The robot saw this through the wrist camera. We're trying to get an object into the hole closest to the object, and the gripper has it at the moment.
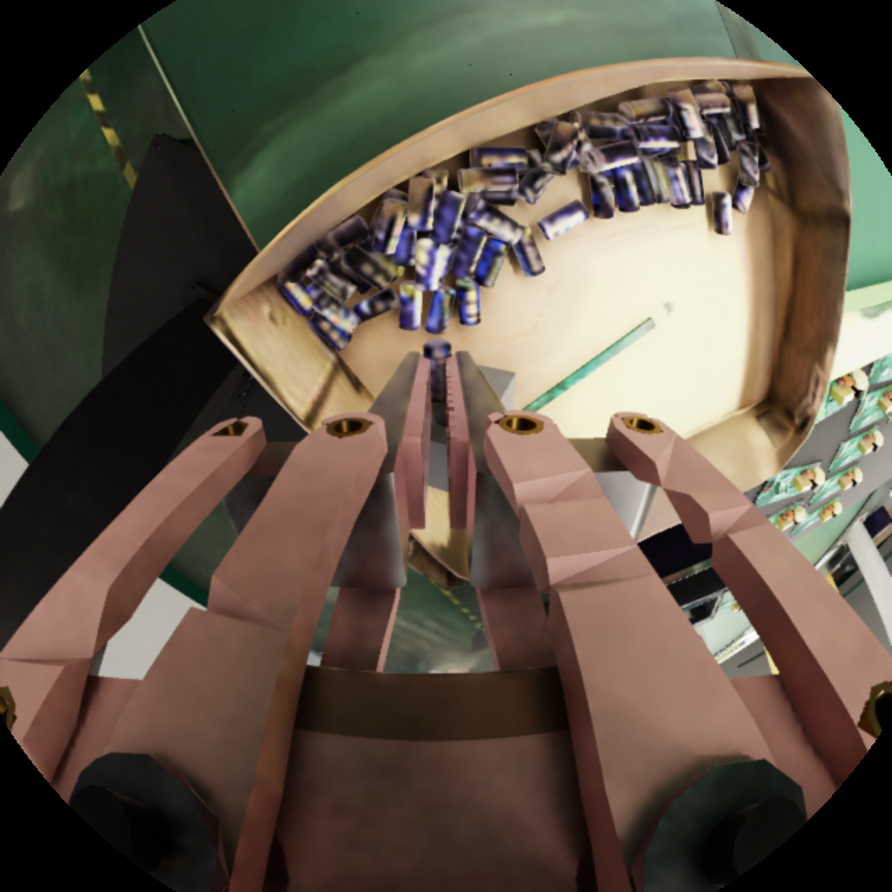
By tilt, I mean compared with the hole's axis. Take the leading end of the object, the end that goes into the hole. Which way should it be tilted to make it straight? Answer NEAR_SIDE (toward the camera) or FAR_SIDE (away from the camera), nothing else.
FAR_SIDE
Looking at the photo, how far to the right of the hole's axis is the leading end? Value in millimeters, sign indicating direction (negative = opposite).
-4
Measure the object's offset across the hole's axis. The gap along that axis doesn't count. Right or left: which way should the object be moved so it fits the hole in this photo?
right
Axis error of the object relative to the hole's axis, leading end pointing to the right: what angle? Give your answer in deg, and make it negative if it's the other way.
-1.4
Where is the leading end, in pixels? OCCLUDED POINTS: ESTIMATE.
(439, 398)
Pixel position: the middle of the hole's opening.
(452, 416)
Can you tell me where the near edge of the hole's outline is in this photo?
(453, 428)
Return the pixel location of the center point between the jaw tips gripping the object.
(438, 385)
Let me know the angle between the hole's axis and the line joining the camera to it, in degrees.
51.9
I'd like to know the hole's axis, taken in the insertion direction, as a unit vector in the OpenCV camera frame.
[0.04, 0.73, 0.68]
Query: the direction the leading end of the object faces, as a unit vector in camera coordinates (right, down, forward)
[0.02, 0.83, 0.56]
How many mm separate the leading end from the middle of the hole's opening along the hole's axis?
7 mm
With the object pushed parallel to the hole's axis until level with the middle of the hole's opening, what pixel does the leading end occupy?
(440, 416)
